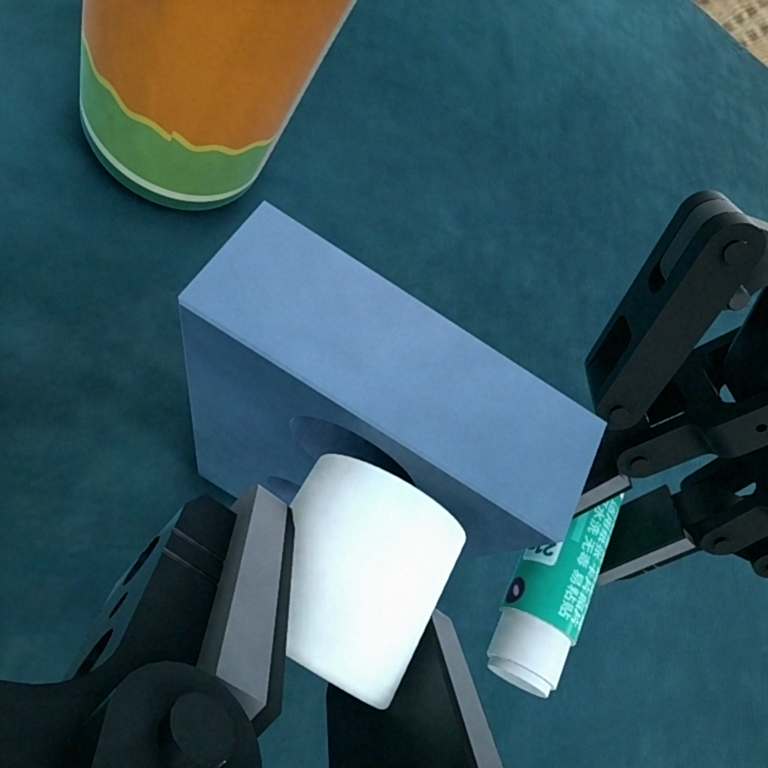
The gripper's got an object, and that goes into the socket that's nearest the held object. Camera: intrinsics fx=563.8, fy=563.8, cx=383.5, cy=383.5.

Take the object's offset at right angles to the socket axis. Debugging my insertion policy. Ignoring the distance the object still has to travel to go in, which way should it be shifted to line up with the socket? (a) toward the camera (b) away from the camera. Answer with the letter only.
b
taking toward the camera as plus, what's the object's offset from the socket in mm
+12.7 mm
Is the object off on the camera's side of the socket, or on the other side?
the camera's side
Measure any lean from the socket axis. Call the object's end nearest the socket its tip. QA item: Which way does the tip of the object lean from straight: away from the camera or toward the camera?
The tip leans 2° toward the camera.
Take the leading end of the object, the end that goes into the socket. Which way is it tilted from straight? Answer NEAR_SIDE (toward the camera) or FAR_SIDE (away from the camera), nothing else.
NEAR_SIDE
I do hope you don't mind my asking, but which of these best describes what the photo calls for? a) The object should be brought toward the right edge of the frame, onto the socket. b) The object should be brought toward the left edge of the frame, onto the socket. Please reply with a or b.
b
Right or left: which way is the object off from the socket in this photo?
It's off to the right.
